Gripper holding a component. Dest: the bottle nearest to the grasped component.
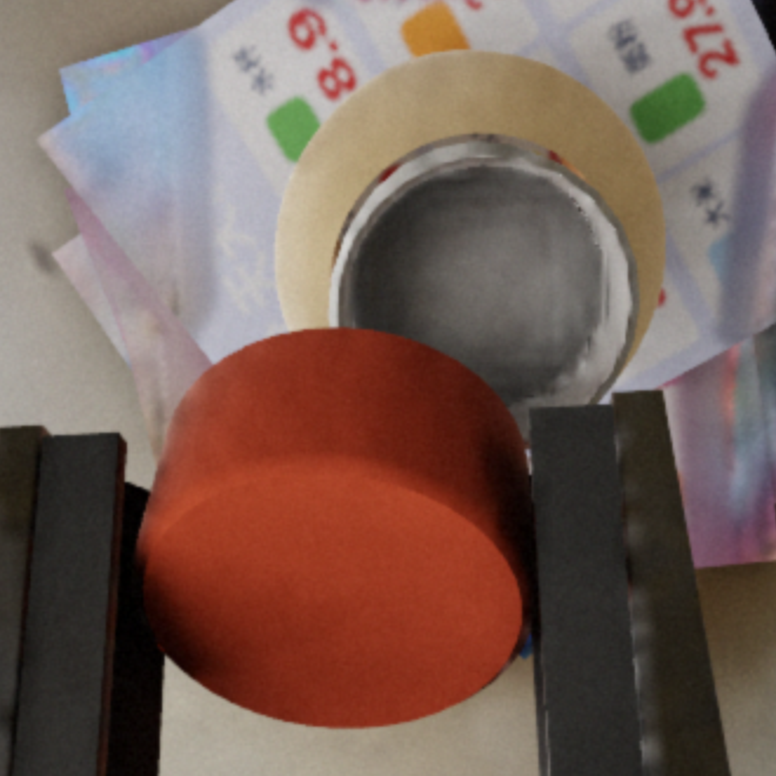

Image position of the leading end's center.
(344, 479)

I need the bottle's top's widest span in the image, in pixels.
318 px

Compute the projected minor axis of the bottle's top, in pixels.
304 px

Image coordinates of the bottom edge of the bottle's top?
(476, 459)

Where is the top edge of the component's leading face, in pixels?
(339, 327)

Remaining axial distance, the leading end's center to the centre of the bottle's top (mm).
Hard to tell when looking along the axis: roughly 5 to 20 mm. A side view would help.

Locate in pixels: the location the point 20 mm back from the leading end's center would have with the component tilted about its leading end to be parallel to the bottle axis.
(333, 544)

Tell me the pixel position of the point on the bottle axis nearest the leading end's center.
(490, 333)

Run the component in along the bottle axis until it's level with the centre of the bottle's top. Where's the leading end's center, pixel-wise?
(351, 442)

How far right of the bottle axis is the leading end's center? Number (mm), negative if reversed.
-15

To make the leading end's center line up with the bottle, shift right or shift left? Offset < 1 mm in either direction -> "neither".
Right

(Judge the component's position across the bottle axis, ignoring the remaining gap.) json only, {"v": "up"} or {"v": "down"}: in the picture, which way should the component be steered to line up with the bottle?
{"v": "up"}

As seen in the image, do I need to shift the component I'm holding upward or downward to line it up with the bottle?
upward

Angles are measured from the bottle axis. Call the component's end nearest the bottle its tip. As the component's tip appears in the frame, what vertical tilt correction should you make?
Tip tilted down

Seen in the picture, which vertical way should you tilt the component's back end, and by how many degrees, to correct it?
Up, 24.1°
